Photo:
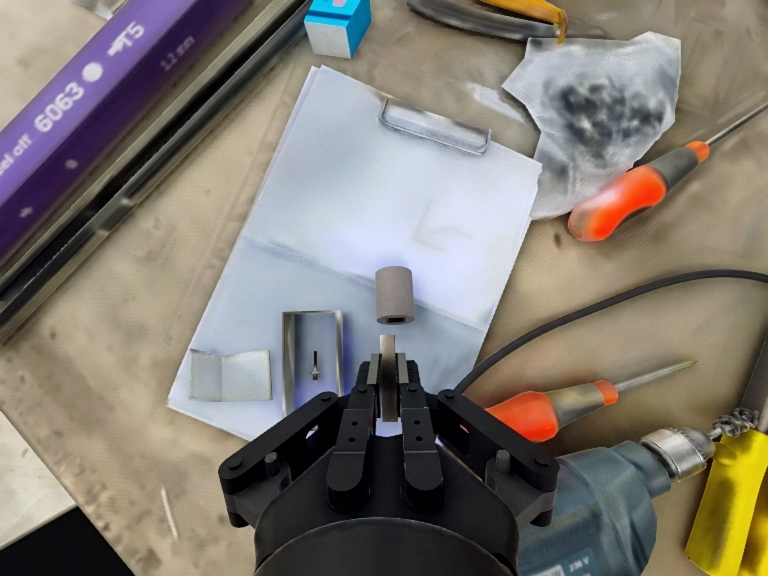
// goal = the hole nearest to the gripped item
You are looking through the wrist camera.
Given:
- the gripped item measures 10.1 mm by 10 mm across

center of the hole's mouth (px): [395, 320]
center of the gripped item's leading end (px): [387, 336]
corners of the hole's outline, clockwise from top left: [387, 318], [403, 317], [403, 321], [388, 322]
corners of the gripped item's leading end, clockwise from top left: [380, 335], [394, 334], [395, 337], [381, 338]
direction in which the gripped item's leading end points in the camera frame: [-0.03, -0.93, 0.36]
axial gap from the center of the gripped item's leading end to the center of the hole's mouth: 11.0 mm
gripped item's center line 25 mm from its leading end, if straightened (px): [389, 373]
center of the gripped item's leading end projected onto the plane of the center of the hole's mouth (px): [387, 320]

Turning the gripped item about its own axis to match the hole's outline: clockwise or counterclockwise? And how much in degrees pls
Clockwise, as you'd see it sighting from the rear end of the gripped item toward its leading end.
Can't tell exactly from this view: probably between 11.0° clockwise and 21.0° counterclockwise. I'd look again from closer, or from another side.

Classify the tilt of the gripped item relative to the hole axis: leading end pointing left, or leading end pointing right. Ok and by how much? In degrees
0.1° right

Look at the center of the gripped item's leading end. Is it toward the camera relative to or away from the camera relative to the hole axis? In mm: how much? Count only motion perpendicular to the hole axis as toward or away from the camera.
Unclear from this view: somewhere between 1.0 mm toward and 10.0 mm away. I'd look again from closer, or from another side.

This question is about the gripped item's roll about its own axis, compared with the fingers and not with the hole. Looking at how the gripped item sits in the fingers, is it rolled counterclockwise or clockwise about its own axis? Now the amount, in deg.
Unclear from this view: probably between 20.0° clockwise and 12.0° counterclockwise. I'd look again from closer, or from another side.

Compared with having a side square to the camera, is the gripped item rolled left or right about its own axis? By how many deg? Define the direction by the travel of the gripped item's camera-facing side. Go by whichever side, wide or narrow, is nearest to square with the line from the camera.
Can't tell exactly from this view: probably between 24.0° left and 9.0° right. A closer look or another angle would help.

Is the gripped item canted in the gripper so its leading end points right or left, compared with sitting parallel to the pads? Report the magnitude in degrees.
0.6° left
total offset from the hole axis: 6.0 mm
